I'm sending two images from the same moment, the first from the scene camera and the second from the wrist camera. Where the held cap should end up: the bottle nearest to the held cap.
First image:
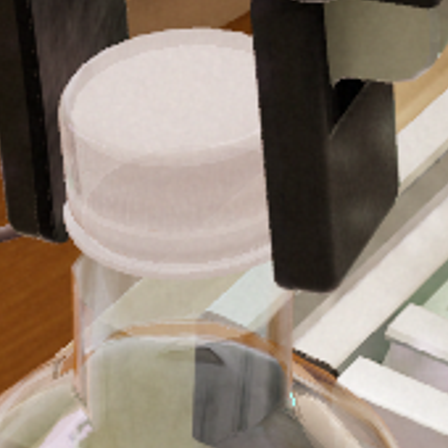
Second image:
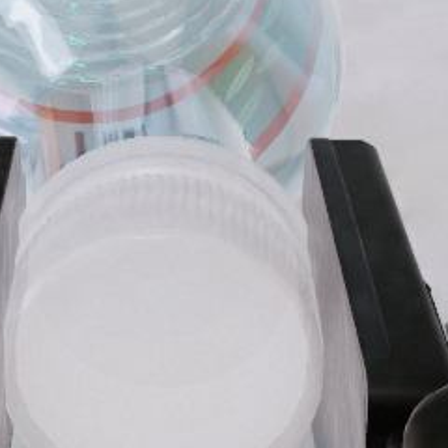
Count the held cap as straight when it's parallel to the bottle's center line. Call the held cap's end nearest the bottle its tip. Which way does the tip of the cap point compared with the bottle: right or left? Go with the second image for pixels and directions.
Right

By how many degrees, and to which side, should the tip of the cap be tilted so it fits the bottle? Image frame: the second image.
7° to the left

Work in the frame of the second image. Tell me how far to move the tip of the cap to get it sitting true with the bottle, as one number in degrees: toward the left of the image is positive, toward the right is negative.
7°

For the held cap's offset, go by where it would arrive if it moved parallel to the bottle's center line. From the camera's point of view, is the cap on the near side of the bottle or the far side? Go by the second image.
The near side.

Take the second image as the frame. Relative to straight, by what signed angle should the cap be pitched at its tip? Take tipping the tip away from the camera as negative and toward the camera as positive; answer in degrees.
+2°

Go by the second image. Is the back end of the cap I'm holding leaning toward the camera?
Yes.

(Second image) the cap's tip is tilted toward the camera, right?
no
